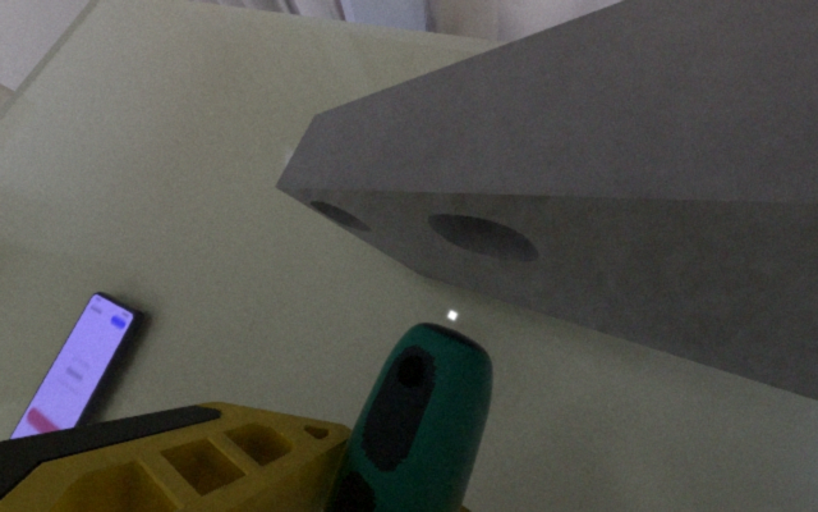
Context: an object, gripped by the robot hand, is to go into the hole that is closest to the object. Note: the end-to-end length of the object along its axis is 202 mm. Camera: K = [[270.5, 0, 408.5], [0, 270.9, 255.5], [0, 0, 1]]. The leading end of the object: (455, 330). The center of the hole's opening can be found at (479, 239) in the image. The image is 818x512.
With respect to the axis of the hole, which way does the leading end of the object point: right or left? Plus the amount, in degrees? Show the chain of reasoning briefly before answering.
Leading end at (455, 330)
30 mm back along its center line: (411, 444)
If it were straight, that would be at (411, 443)
The difference has a component of 0.4 px right
At about 4.17 px/mm, that's 0.4 / 4.17 = 0.1 mm
Its tail end leans asin(0.1 / 30) = 0° that way
Answer: 0 degrees
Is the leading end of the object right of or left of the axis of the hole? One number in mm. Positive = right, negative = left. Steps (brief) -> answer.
Leading end at (455, 330), hole at (479, 239)
Gap along the axis ≈ 26.2 mm
Pushed straight in, it lands at (489, 243)
Its miss has a component of 10.6 px right
Scale that way ≈ 3.59 px/mm
Offset = 10.6 / 3.59 = 3.0 mm
Answer: 3.0
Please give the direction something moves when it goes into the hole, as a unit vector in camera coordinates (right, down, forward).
[0.40, -0.90, 0.17]
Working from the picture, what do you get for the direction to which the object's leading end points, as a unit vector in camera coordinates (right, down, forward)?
[0.40, -0.90, 0.20]
